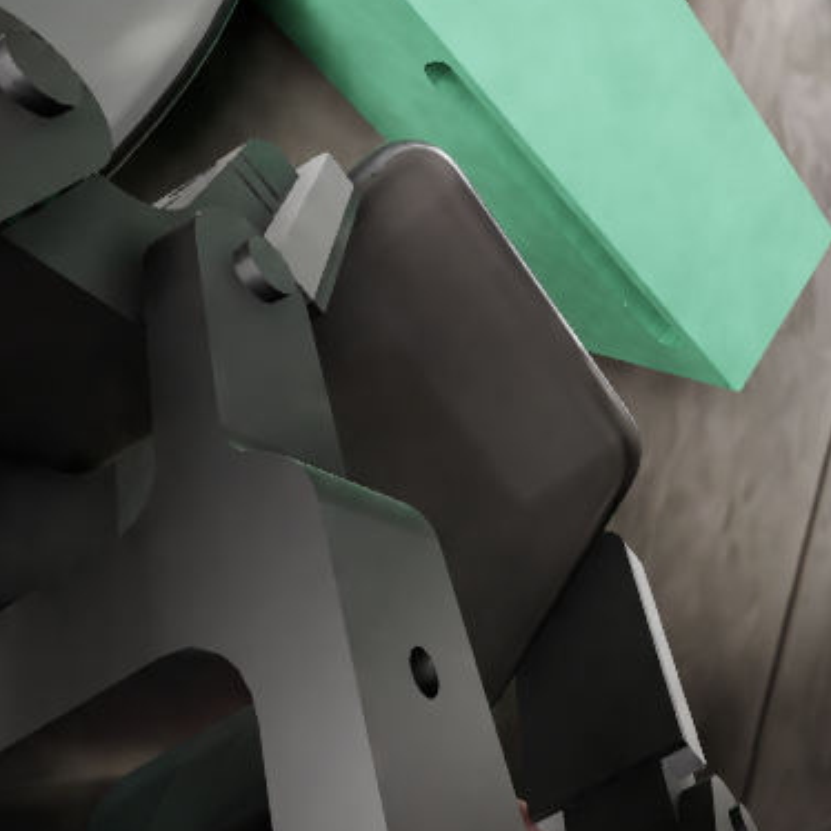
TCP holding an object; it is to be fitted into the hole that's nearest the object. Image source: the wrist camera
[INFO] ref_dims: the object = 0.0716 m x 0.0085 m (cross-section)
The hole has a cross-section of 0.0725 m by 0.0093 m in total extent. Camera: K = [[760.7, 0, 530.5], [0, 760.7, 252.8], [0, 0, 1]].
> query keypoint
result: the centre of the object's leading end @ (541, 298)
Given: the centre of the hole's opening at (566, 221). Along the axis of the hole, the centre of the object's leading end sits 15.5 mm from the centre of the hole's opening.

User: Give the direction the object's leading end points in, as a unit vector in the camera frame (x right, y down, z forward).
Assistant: [0.56, -0.64, 0.52]
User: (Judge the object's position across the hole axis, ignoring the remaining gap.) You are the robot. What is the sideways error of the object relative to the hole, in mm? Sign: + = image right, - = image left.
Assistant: +4.5 mm
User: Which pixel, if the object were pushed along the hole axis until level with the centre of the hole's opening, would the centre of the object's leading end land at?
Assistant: (594, 228)
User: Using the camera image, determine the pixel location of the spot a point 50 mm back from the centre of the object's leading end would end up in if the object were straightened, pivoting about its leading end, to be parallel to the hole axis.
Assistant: (338, 568)
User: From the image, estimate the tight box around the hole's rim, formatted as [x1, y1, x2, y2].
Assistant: [426, 64, 681, 348]
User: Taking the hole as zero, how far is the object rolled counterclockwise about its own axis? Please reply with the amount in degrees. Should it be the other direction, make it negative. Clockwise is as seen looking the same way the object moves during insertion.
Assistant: 0.0
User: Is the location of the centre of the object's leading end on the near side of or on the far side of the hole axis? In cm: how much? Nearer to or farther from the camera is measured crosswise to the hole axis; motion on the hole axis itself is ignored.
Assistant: near side, 0.50 cm
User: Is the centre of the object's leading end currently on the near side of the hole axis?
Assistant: yes
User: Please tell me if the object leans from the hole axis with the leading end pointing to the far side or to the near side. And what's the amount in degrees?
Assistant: far side, 12.4 deg
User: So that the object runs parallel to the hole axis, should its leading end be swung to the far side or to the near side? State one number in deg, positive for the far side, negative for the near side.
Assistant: -12.4
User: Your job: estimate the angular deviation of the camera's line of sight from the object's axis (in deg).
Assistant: 60.8 deg
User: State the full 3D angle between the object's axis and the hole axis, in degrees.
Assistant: 12.6 deg
